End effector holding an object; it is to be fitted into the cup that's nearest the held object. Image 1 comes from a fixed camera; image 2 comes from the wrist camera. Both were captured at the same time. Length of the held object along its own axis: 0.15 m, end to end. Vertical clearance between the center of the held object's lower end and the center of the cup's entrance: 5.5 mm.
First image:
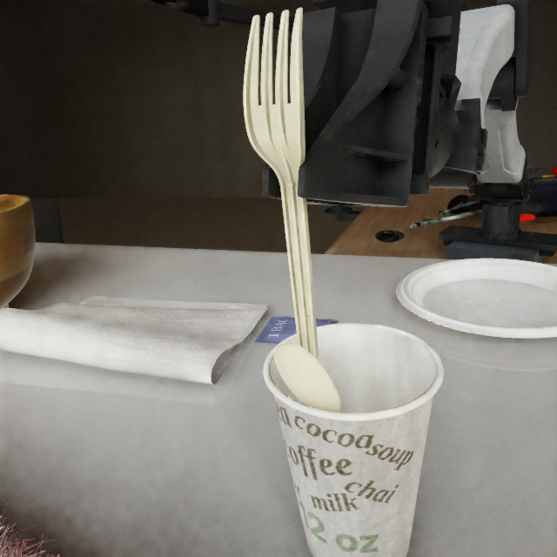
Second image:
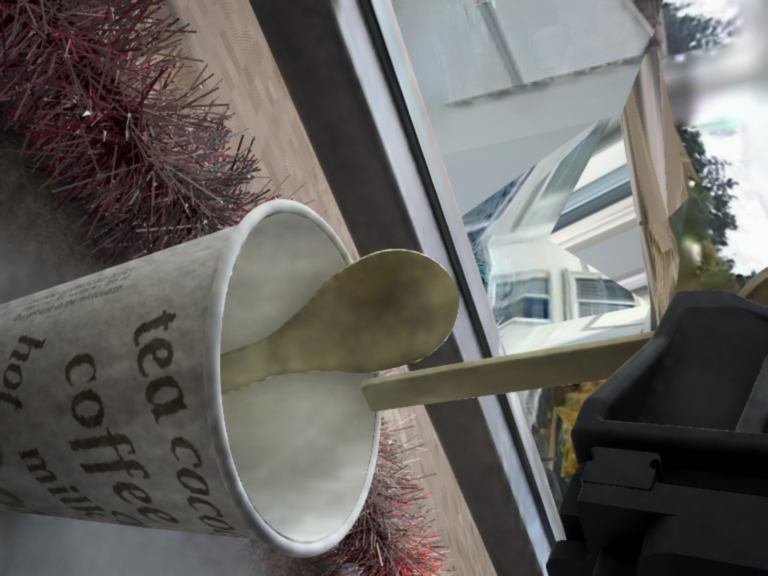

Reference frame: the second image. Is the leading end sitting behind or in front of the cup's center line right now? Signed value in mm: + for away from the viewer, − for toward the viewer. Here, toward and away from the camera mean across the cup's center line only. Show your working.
The second image: leading end at (366, 396), cup at (313, 370)
The first image: leading end at (308, 356), cup at (352, 361)
Let g be the gap along the axis, d the offset away from the second image's camera, and s the offset downward in the second image
s ≈ 8.3 mm
In the second image it looks 13.9 mm out along the axis: 0.89 g + 0.46 d - 0.01 s = 13.9
In the first image it looks -21.2 mm across the axis (right is positive): -0.84 d - 0.55 s = -21.2
Solving: g = 5.5 mm, d = 19.8 mm
Answer: 19.8

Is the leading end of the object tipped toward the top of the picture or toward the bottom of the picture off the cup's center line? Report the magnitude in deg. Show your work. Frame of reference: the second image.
Leading end at (366, 396)
50 mm back along its center line: (548, 366)
If it were straight, that would be at (548, 377)
The difference has a component of 11.1 px toward the top of the picture
At about 3.99 px/mm, that's 11.1 / 3.99 = 2.8 mm
Its back end leans asin(2.8 / 50) = 3° that way, so its leading end points toward the bottom of the picture
Answer: Down, 3°

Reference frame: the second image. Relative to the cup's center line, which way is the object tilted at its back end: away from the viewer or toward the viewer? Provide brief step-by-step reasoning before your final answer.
Leading end at (366, 396)
50 mm back along its center line: (548, 366)
If it were straight, that would be at (548, 377)
The difference has a component of 1.7 px away from the viewer
At about 0.63 px/mm, that's 1.7 / 0.63 = 2.7 mm
Its back end leans asin(2.7 / 50) = 3° that way, so its leading end points toward the viewer
Answer: Away

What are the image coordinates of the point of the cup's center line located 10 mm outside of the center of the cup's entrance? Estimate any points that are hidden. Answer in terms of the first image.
(351, 343)

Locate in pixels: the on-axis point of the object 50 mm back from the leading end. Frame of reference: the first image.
(299, 263)

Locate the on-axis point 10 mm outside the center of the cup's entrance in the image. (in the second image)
(348, 365)

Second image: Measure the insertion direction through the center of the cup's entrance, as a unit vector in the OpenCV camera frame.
[-0.92, 0.15, 0.36]

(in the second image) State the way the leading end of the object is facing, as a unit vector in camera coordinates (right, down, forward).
[-0.93, 0.20, 0.30]

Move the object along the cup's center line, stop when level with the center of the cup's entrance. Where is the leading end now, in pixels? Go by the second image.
(348, 397)

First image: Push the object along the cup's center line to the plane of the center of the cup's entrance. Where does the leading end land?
(309, 365)

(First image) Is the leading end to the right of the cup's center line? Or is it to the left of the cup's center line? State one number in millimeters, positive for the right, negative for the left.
-21.3
